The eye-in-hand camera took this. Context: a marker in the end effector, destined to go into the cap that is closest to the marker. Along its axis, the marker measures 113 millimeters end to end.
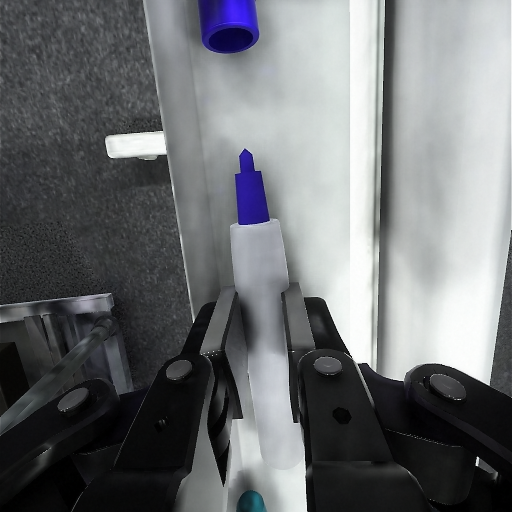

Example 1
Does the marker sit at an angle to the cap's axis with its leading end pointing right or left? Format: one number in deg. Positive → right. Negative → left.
-1

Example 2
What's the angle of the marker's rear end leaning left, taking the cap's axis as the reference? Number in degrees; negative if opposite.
-1

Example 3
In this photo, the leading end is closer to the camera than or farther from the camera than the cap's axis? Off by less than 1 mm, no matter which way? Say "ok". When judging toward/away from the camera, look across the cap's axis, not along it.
Farther

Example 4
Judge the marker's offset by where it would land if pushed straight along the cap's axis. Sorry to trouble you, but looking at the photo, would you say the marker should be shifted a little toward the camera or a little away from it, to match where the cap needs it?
toward

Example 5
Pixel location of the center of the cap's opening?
(230, 40)

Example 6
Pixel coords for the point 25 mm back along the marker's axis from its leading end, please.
(255, 231)

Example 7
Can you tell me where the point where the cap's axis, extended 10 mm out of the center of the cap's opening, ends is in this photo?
(235, 82)

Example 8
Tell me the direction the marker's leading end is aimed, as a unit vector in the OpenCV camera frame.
[-0.12, -0.96, -0.24]
